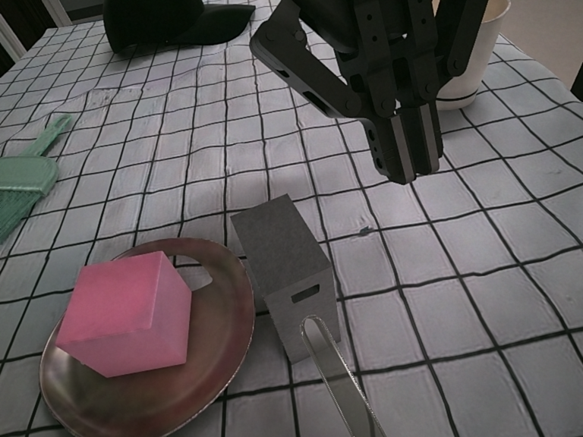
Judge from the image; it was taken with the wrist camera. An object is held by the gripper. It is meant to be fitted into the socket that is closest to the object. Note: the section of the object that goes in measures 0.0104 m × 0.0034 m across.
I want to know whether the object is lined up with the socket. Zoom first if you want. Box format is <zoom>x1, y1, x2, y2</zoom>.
<zoom>200, 220, 390, 410</zoom>
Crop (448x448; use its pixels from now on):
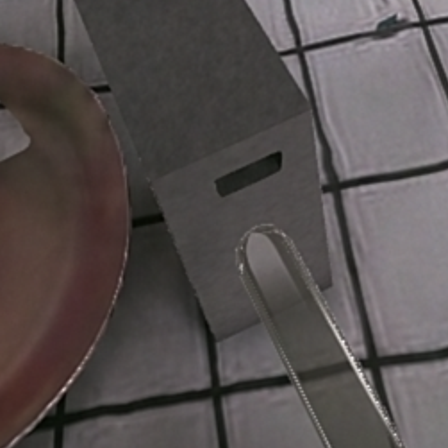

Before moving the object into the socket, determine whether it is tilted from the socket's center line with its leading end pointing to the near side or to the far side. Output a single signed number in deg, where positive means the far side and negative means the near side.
+1

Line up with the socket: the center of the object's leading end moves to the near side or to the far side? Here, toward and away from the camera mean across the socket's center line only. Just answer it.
far side

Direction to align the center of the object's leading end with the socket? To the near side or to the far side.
far side

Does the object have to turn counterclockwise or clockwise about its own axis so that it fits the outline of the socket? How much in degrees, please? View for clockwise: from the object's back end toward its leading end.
19 degrees clockwise

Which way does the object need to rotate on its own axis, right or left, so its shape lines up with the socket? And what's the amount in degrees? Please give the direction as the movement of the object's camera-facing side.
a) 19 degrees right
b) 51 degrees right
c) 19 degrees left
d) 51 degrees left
a

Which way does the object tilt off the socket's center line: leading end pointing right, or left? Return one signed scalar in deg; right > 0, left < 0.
-1

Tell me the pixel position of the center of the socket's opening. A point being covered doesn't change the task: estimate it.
(249, 174)

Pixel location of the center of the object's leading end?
(253, 232)

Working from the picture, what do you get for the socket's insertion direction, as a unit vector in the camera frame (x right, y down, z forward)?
[-0.38, -0.65, 0.66]

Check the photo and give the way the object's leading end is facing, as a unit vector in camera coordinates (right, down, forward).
[-0.40, -0.62, 0.67]

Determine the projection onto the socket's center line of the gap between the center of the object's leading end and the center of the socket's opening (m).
0.0154

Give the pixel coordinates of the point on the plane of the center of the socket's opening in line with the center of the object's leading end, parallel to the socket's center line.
(218, 162)

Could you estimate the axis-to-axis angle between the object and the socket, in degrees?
2
